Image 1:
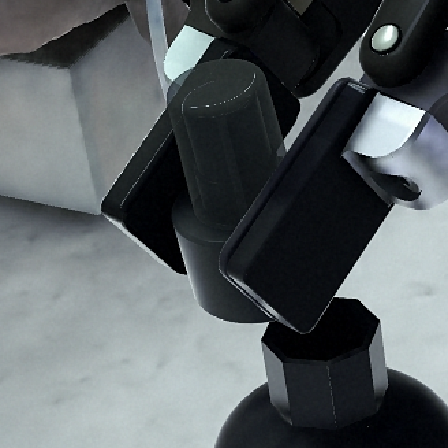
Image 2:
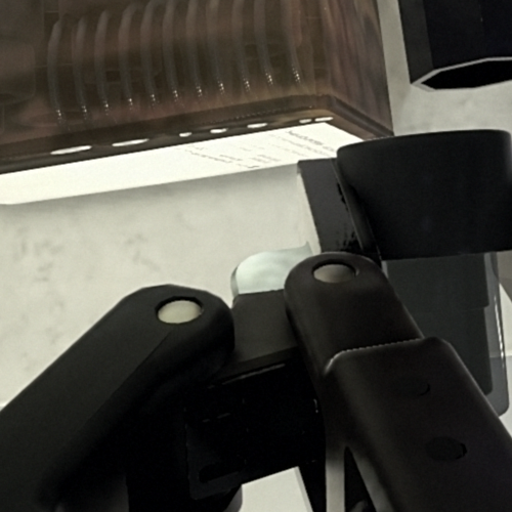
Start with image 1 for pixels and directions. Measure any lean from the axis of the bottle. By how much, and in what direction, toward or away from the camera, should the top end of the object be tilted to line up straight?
2° away from the camera

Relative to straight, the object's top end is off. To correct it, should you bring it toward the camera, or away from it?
away

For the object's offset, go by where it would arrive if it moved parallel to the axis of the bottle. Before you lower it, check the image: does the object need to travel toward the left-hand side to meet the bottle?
No

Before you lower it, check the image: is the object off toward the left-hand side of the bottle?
Yes

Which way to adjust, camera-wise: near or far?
Near.

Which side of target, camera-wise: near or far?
Far.

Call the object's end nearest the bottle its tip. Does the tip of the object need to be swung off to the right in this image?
No.

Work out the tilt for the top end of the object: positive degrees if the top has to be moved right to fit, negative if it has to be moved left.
+5°
